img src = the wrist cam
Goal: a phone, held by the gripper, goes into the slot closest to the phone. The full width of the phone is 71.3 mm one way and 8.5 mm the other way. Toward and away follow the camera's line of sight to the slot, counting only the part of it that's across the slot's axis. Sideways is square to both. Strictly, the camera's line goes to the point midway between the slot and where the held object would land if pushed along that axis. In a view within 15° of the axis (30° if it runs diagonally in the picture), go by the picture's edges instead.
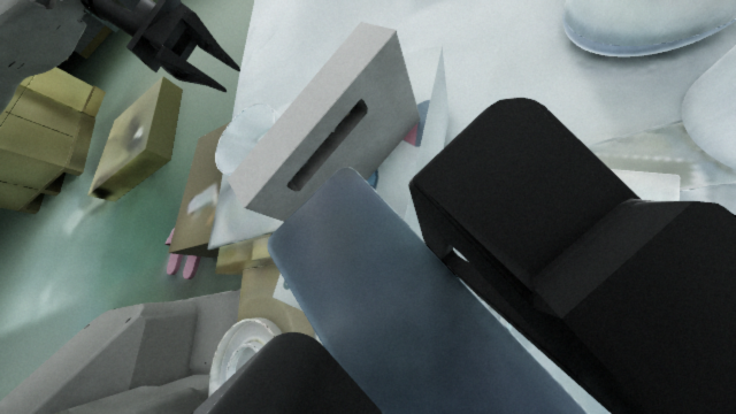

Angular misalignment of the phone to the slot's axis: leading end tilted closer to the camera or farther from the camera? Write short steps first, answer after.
If it were straight, the phone would be seen about 48° from end-on
It's seen about 58° from end-on
Its back end leans 58 - 48 = 10° farther from the camera, so its leading end points closer to the camera
Final answer: closer
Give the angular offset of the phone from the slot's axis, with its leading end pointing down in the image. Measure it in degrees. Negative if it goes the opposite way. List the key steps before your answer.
Leading end at (306, 203)
50 mm back along its center line: (356, 269)
If it were straight, that would be at (356, 262)
The difference has a component of 7.8 px down in the image
At about 2.0 px/mm, that's 7.8 / 2.0 = 3.9 mm
Its back end leans asin(3.9 / 50) = 4° that way, so its leading end points up in the image
Final answer: -4
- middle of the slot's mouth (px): (328, 147)
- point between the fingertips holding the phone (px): (384, 305)
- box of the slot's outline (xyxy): [285, 97, 369, 193]
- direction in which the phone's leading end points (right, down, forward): [-0.62, -0.69, 0.36]
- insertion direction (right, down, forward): [-0.64, -0.58, 0.51]
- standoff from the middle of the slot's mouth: 20.5 mm
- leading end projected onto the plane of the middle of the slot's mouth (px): (291, 185)
